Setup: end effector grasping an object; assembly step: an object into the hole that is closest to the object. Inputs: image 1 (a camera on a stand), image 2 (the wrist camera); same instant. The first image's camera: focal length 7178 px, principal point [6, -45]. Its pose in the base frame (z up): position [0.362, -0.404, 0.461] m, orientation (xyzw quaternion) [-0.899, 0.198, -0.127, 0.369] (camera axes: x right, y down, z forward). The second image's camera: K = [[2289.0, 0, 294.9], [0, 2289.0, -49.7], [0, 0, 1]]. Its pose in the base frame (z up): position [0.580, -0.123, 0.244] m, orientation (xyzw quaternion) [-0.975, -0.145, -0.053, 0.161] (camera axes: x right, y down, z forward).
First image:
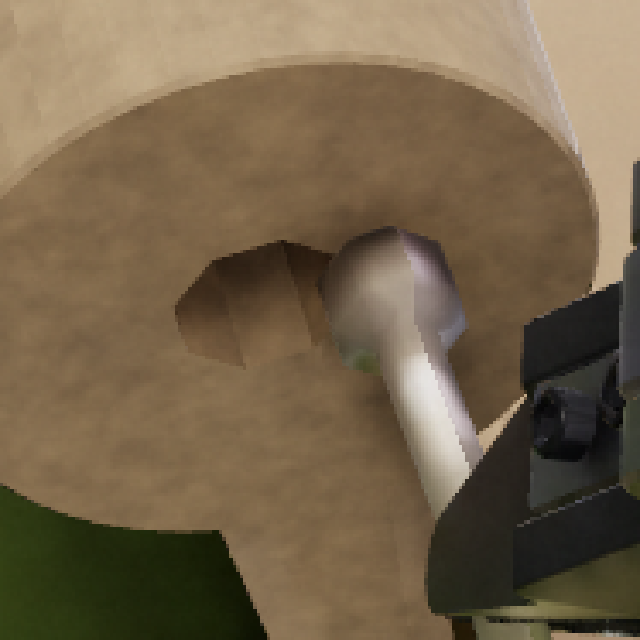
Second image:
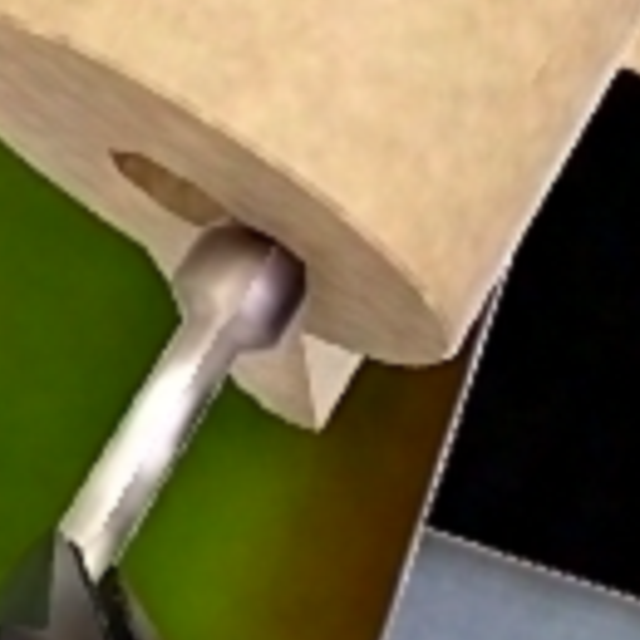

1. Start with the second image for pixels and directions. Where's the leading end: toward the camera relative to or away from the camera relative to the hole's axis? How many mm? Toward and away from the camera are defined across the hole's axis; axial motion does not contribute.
toward, 4 mm
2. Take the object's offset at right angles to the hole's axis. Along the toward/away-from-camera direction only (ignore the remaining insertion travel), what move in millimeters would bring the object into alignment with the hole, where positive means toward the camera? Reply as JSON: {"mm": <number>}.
{"mm": -4}
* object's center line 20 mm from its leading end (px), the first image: [442, 441]
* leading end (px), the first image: [378, 267]
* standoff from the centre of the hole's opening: 1 mm
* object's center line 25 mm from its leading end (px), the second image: [114, 499]
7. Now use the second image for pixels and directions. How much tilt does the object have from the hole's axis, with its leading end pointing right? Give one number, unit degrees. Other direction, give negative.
-1
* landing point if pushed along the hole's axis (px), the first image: [376, 260]
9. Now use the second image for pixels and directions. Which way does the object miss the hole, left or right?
right
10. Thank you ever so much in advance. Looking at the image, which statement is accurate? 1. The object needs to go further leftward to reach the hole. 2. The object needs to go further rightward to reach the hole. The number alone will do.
1
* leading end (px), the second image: [264, 249]
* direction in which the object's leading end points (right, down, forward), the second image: [0.49, -0.78, 0.40]
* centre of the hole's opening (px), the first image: [263, 304]
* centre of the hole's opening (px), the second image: [178, 196]
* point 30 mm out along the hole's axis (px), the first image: [348, 588]
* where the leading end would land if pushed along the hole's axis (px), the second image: [268, 241]
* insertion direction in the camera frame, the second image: [0.51, -0.79, 0.33]
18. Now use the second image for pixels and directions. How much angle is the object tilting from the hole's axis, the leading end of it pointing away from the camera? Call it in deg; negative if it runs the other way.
+4
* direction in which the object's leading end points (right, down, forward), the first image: [-0.21, -0.64, 0.74]
